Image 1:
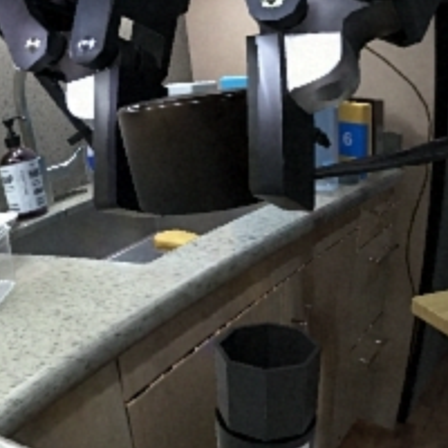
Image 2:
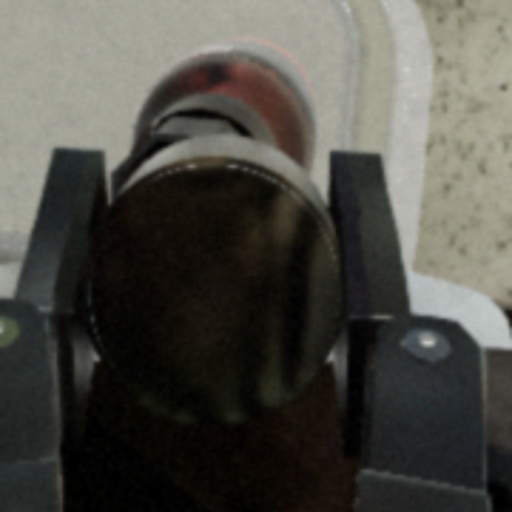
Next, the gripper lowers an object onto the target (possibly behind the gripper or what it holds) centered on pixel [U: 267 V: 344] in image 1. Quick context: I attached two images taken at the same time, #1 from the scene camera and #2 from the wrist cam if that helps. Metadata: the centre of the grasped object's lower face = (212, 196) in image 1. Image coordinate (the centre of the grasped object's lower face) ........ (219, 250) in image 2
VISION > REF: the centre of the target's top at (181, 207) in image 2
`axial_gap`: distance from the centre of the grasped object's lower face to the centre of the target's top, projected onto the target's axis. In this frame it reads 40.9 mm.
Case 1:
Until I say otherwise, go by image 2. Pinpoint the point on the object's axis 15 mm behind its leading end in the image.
(216, 274)

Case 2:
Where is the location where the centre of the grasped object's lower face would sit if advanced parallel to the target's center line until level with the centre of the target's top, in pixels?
(244, 193)

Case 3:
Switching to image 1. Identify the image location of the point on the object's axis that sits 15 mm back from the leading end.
(200, 137)

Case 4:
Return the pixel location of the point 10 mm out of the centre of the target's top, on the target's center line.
(267, 311)

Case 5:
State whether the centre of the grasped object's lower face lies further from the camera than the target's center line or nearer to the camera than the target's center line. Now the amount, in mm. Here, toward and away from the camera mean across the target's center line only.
further, 2.1 mm

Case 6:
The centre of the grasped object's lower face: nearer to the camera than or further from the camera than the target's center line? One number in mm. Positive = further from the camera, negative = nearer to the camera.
2.1

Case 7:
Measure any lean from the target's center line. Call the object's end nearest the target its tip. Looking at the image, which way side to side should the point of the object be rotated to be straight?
Left

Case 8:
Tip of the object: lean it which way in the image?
Left

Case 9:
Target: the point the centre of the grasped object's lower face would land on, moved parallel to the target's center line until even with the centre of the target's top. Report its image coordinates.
(222, 341)

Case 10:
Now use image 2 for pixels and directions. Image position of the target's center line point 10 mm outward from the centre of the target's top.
(172, 219)
